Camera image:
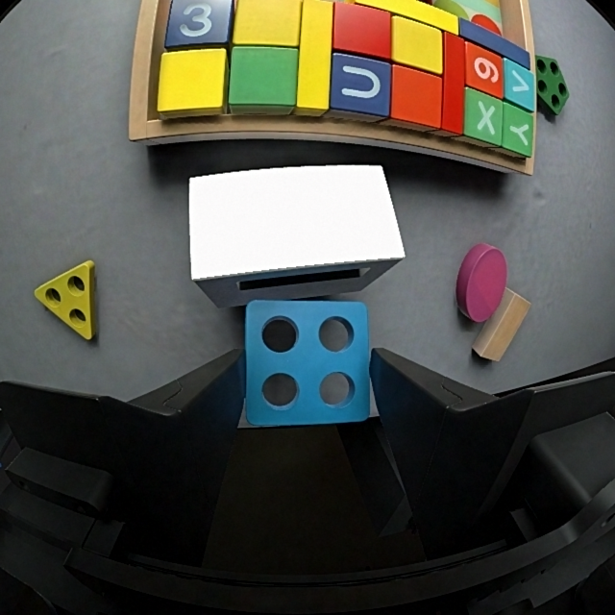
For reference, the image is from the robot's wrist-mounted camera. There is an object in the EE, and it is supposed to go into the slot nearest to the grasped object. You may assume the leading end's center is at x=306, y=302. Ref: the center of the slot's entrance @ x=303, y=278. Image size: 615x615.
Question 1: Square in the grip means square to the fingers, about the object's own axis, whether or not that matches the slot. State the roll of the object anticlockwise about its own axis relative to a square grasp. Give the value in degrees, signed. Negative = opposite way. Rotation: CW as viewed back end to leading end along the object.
-6
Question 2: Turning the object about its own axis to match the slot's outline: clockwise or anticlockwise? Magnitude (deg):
0°
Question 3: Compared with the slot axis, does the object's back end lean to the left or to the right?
left
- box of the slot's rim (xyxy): [236, 267, 371, 290]
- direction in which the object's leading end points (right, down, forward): [-0.01, -0.98, 0.18]
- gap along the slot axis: 9 mm
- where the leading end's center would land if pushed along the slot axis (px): x=303, y=279
